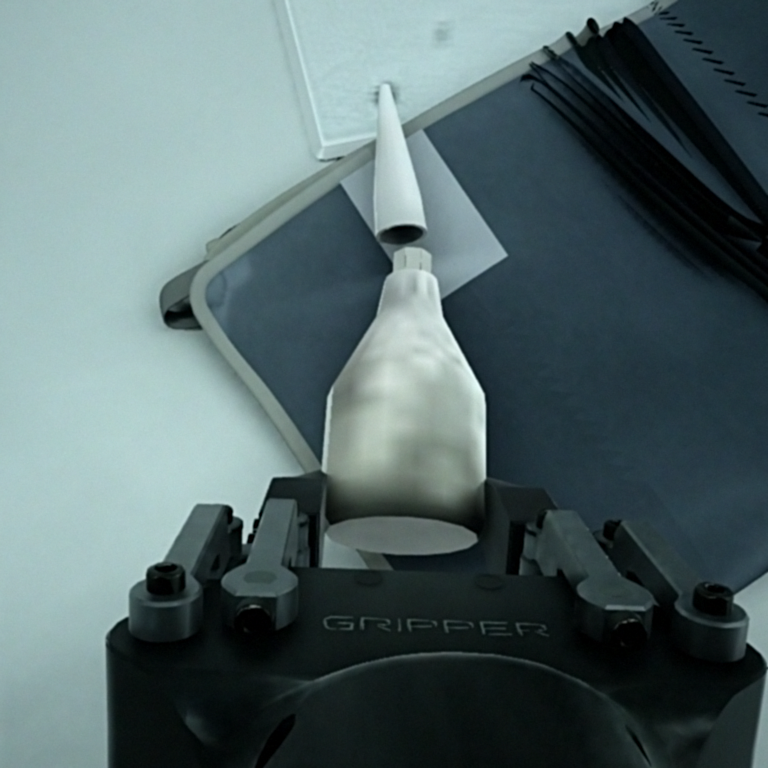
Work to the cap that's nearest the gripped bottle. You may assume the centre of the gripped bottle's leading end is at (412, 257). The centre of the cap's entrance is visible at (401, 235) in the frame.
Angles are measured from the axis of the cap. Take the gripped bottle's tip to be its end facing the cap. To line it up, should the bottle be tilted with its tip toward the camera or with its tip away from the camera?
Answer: Tilt it 10.8° with its tip toward the camera.
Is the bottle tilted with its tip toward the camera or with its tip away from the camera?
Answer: It's tilted 10.8° with its tip away from the camera.
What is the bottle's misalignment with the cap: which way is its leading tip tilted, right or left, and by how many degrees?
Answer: Right, 7.6 degrees
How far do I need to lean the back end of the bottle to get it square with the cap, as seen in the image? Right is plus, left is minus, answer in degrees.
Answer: 7.6°
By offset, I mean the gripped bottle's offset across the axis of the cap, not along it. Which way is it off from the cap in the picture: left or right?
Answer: Right
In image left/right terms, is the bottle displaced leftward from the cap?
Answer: No
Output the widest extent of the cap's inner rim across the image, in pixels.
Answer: 44
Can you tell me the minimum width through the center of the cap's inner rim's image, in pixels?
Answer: 18
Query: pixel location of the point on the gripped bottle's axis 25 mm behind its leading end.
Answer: (409, 331)
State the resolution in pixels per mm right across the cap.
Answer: 3.3
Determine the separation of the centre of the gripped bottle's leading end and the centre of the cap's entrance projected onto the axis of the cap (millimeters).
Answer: 7.4
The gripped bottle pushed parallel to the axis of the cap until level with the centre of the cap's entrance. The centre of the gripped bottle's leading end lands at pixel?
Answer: (409, 235)
